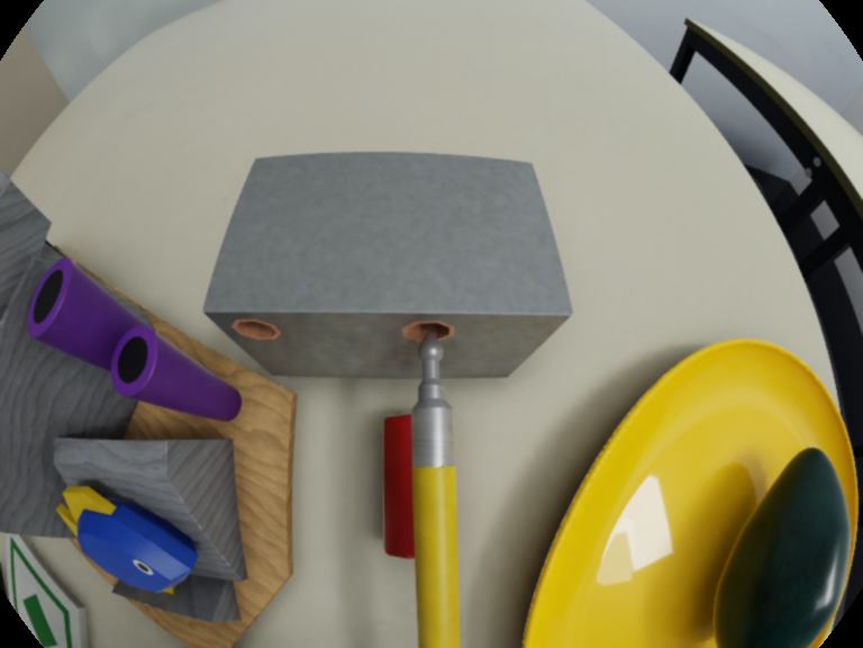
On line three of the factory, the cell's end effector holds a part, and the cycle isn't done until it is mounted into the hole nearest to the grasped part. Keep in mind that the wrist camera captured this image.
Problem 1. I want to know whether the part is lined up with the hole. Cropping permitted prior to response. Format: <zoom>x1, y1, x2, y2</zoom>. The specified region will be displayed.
<zoom>370, 320, 500, 450</zoom>
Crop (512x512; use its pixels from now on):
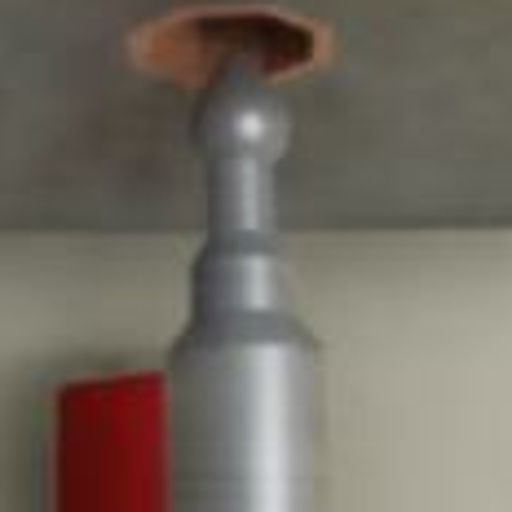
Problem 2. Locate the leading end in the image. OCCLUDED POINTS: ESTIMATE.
(236, 55)
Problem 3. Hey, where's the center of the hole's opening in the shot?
(230, 48)
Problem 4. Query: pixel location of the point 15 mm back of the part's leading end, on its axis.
(243, 306)
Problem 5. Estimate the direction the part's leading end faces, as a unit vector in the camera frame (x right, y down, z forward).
[-0.03, -0.93, 0.36]
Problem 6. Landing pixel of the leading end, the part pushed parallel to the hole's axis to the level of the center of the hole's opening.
(236, 45)
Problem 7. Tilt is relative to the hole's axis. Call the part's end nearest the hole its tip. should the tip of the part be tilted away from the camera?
yes
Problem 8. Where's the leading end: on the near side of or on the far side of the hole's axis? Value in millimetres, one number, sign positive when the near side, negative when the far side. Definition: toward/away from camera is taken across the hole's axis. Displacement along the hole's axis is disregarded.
0.5
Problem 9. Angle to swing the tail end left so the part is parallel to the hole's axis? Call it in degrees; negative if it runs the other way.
0
